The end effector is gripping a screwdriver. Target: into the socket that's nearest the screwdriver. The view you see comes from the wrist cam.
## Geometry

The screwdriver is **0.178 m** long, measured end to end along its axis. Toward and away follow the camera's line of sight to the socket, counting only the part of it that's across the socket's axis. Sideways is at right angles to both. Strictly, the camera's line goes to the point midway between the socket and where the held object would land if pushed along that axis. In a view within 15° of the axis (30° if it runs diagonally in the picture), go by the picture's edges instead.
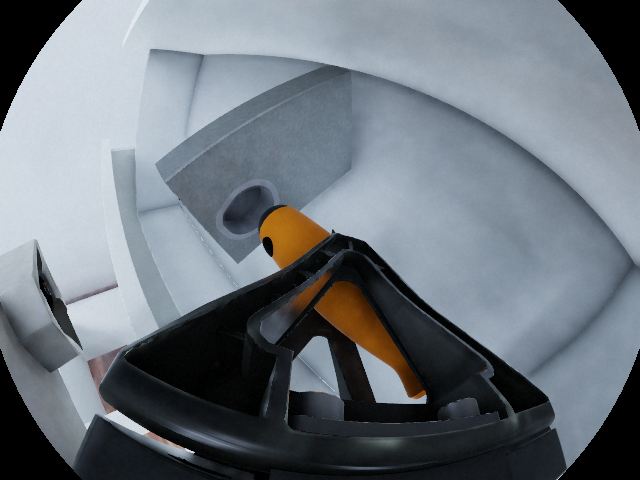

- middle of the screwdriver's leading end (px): [273, 220]
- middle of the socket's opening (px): [250, 211]
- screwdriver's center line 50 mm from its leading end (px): [345, 291]
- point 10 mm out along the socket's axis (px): [261, 222]
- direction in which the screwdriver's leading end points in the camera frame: [-0.64, -0.57, 0.51]
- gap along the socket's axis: 12 mm
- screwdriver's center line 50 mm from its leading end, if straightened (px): [351, 290]
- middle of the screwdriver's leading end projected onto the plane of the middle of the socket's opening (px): [259, 207]
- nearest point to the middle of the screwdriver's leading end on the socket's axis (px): [263, 224]

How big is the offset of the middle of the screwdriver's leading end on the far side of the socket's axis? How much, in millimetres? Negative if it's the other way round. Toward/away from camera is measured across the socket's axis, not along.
4

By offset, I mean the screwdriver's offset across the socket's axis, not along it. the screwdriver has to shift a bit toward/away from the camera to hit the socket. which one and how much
toward, 4 mm

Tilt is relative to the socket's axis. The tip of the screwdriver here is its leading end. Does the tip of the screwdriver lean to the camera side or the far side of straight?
It leans to the far side, by 7°.

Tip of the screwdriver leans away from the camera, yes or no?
Yes
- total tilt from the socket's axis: 8°
